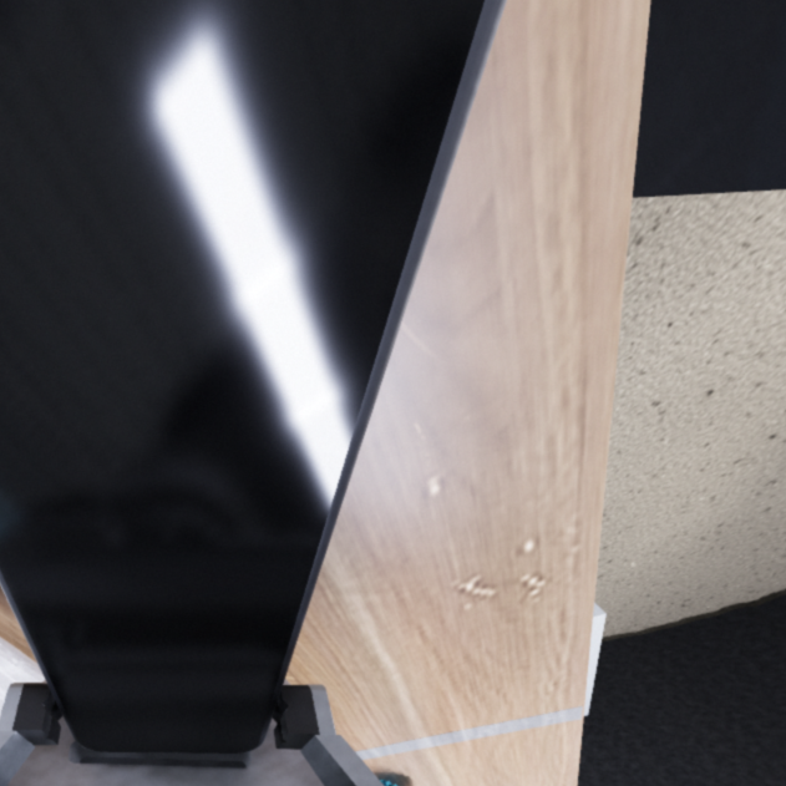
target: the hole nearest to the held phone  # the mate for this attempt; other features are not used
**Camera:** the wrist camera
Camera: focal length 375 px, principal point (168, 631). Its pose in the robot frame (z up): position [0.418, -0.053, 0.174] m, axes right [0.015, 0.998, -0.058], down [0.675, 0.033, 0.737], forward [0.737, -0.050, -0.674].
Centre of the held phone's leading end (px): (169, 745)
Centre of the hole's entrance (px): (158, 753)
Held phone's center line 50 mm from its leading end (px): (163, 674)
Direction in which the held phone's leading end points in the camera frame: [0.04, 0.68, 0.74]
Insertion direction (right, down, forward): [0.06, 0.68, 0.73]
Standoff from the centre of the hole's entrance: 2.0 mm
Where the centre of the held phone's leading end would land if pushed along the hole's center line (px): (169, 747)
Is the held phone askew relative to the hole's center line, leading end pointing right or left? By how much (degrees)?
Left, 1 degree
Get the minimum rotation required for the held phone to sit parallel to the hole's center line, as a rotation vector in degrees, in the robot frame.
[0, 0, 1]
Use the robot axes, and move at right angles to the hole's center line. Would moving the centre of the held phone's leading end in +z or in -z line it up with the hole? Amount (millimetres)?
+z, 3.1 mm
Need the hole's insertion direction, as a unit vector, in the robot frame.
[1.00, 0.04, 0.00]
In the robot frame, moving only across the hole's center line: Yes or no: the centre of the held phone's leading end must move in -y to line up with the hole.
Yes
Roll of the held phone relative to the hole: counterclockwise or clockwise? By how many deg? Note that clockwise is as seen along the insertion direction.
Counterclockwise, 2 degrees
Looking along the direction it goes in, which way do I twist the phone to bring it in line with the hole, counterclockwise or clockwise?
Twist it 2° clockwise.
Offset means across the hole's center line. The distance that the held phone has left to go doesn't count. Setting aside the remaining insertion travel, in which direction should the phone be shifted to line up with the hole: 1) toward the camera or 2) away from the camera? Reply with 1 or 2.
1
